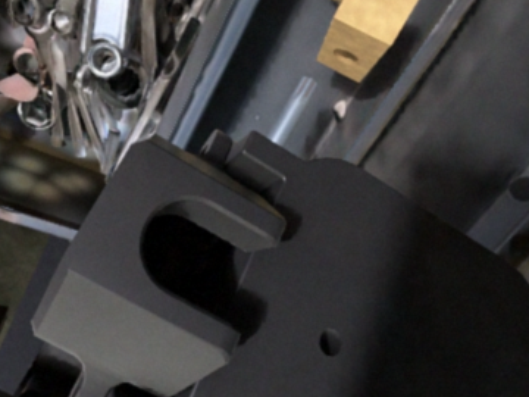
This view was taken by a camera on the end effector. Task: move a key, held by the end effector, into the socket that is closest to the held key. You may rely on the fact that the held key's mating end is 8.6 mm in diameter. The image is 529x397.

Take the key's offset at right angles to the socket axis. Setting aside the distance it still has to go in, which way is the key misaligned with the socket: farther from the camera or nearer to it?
Farther

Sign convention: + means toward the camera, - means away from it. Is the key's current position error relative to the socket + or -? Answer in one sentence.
The error is -.

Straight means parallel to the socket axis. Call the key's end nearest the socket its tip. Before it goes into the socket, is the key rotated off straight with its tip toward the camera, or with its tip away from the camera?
It's rotated with its tip away from the camera.

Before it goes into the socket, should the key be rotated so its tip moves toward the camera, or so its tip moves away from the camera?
It should be rotated so its tip moves toward the camera.
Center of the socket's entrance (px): (346, 57)
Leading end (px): (310, 80)
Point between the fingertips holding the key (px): (145, 357)
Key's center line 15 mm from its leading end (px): (292, 110)
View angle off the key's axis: 68°
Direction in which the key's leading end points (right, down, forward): [0.51, -0.86, 0.04]

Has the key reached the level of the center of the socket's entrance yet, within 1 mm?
No
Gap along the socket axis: 14 mm
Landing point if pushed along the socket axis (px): (327, 52)
